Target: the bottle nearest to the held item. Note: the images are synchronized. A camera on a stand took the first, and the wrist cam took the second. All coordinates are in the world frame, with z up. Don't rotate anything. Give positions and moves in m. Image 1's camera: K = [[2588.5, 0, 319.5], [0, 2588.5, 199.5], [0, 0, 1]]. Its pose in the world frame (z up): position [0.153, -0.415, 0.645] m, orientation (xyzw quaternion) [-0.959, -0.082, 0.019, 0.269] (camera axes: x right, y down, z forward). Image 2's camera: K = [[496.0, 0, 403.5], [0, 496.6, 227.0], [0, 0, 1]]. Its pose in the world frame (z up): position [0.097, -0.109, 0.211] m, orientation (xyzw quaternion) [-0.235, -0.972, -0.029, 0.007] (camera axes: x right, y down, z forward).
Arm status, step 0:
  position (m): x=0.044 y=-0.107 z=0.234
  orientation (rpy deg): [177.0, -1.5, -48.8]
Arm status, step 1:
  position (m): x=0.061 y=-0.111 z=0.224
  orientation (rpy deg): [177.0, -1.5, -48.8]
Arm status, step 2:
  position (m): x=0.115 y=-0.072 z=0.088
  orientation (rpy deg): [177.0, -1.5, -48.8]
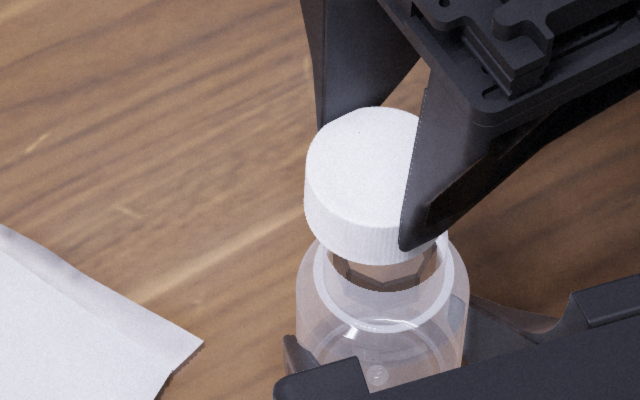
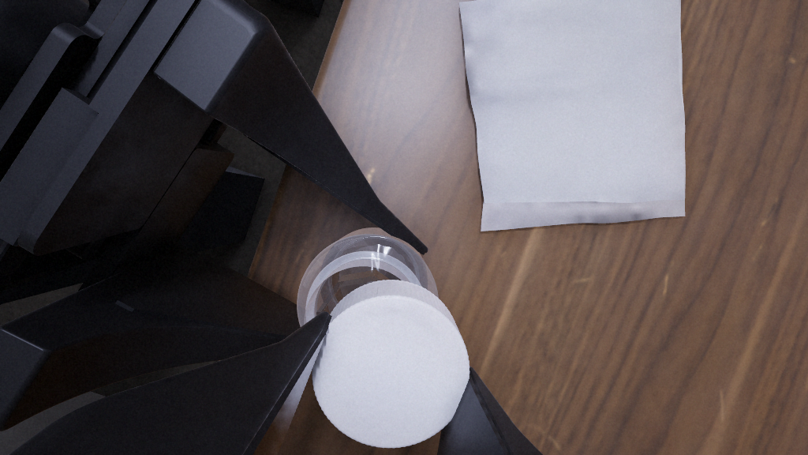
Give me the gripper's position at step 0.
x=0.044 y=-0.107 z=0.234
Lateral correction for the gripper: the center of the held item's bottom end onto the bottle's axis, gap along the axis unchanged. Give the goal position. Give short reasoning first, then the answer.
Now at x=0.115 y=-0.072 z=0.088
Move by x=0.004 y=-0.008 z=0.000
x: 0.115 + 0.004 = 0.119
y: -0.072 - 0.008 = -0.080
z: 0.088 + 0.000 = 0.088
Answer: x=0.119 y=-0.080 z=0.088
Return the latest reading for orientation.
[177.0, -1.5, -48.8]
